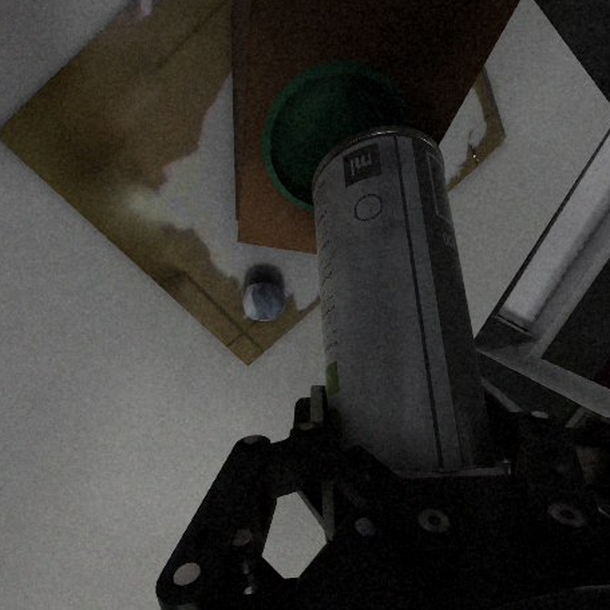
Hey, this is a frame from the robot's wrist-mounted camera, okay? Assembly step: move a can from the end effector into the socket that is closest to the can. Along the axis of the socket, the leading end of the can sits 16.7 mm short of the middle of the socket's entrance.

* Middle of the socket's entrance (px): (336, 152)
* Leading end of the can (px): (375, 186)
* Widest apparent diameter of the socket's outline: 141 px
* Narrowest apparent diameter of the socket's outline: 129 px
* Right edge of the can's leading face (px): (443, 172)
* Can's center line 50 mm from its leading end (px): (386, 274)
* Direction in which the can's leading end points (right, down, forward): [-0.06, -0.97, 0.24]
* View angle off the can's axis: 48°
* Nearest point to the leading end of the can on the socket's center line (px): (338, 173)
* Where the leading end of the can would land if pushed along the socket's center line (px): (372, 165)
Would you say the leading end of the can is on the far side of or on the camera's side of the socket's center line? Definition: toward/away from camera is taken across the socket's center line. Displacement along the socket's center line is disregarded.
Far side
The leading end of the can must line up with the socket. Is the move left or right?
Left
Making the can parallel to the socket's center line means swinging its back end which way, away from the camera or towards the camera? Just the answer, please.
Towards
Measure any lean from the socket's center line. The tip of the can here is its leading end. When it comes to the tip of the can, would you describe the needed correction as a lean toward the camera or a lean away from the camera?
Away
